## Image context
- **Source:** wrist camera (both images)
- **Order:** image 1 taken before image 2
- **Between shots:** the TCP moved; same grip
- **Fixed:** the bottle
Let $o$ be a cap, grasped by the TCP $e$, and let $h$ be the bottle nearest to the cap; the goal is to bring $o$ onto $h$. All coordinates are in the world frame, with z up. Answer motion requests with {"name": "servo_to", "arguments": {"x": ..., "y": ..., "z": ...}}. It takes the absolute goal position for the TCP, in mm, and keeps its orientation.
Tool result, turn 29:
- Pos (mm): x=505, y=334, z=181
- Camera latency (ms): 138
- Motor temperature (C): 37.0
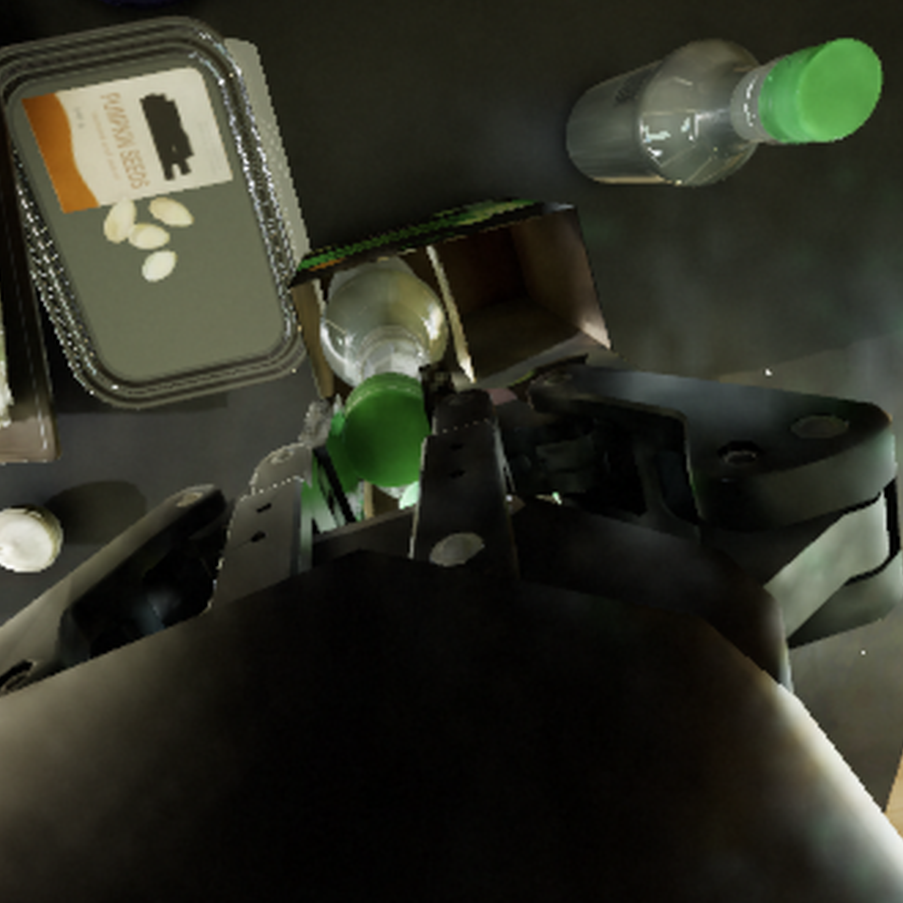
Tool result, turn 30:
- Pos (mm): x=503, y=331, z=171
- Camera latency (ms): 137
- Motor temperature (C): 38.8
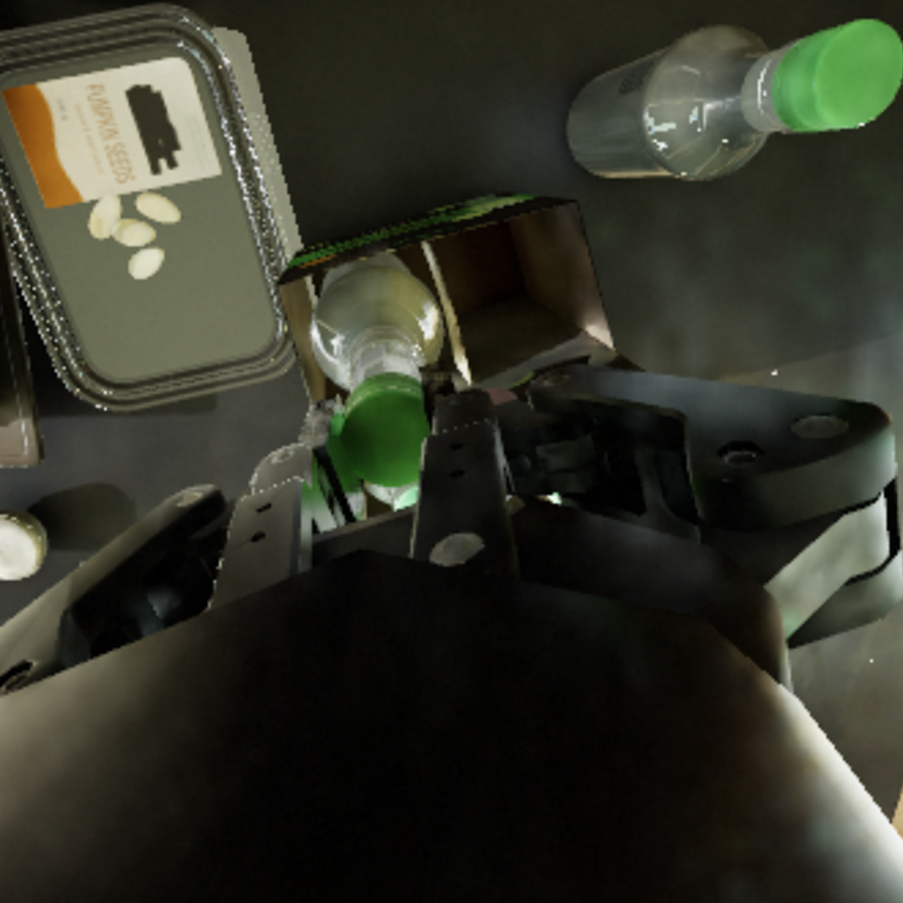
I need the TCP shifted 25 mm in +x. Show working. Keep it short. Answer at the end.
Now at x=503, y=331, z=171
Move by x=25, y=0, z=0
x: 503 + 25 = 528
y: 331 + 0 = 331
z: 171 + 0 = 171
Answer: {"name": "servo_to", "arguments": {"x": 528, "y": 331, "z": 171}}

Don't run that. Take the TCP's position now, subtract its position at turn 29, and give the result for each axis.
x=-2, y=-3, z=-10

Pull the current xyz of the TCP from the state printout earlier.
x=503, y=331, z=171
